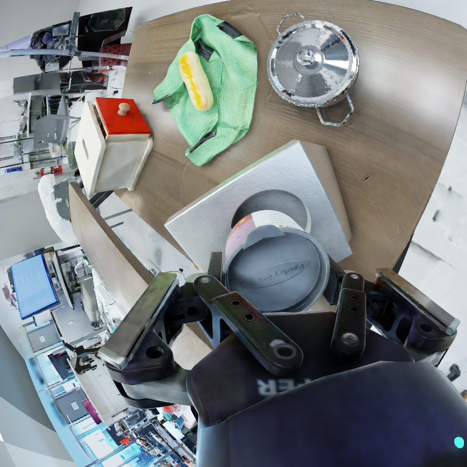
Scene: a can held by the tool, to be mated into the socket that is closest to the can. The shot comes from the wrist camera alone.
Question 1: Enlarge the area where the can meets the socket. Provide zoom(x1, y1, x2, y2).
zoom(190, 180, 380, 370)
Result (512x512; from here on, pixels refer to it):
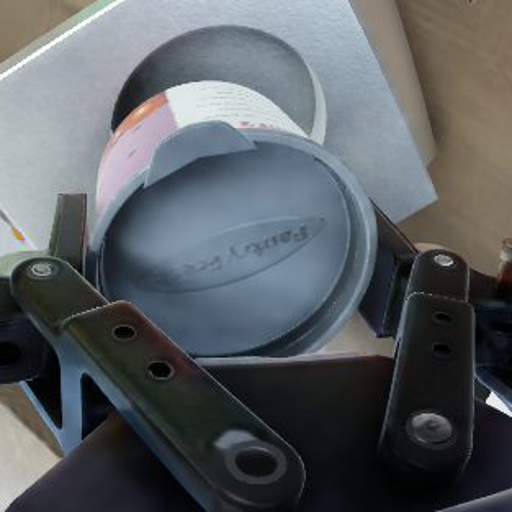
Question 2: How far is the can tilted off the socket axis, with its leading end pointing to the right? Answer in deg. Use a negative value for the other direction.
-3
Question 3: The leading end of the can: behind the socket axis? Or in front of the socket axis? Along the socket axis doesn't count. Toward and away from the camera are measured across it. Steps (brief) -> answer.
Leading end at [202, 182], socket at [220, 132]
Gap along the axis ≈ 7.7 mm
Pushed straight in, it lands at [199, 169]
Its miss has a component of 29.7 px away from the viewer
Scale that way ≈ 3.0 px/mm
Offset = 29.7 / 3.0 = 9.9 mm
=> behind
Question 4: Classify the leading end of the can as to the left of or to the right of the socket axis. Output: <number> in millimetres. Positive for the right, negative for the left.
-9.2
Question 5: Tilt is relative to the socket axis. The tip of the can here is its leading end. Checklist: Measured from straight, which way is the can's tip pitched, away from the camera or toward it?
The tip is pitched 4° away from the camera.
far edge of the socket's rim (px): [245, 222]
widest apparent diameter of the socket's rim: 219 px
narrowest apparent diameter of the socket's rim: 197 px
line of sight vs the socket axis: 26 deg
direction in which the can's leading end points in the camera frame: [-0.03, -0.35, 0.94]
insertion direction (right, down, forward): [0.00, -0.42, 0.91]
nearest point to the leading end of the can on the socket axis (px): [224, 143]
